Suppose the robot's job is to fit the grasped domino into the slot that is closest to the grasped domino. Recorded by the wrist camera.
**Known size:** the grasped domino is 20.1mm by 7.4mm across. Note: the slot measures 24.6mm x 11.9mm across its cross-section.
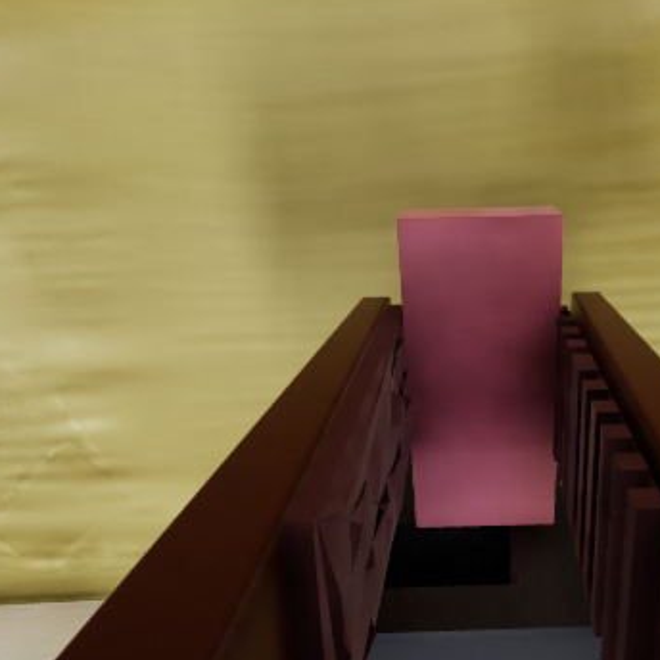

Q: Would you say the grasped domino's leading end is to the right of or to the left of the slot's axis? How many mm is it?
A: right, 8 mm

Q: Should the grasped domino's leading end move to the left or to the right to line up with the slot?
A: left

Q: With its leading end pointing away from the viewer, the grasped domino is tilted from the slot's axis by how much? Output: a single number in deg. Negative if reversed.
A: 0

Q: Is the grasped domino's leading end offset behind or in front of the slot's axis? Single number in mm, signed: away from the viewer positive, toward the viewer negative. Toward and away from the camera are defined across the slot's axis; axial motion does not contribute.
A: 6

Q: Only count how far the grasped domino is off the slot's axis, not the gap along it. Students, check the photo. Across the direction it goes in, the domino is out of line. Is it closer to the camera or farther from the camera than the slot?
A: Farther

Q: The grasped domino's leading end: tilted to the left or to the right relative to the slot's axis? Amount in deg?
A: 0°

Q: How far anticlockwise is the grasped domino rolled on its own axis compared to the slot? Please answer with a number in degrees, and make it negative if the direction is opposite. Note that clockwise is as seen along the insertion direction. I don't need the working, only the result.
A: 0
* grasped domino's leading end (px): (484, 509)
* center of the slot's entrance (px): (427, 552)
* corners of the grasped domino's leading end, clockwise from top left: (419, 495), (547, 491), (554, 525), (416, 528)
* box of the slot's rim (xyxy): [331, 520, 518, 590]
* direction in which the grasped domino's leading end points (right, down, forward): [0.02, 0.95, 0.31]
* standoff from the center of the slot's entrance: 2 mm
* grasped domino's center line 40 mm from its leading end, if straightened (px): (480, 252)
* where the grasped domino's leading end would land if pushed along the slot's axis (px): (484, 520)
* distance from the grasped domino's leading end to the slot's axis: 10 mm
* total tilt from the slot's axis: 0°
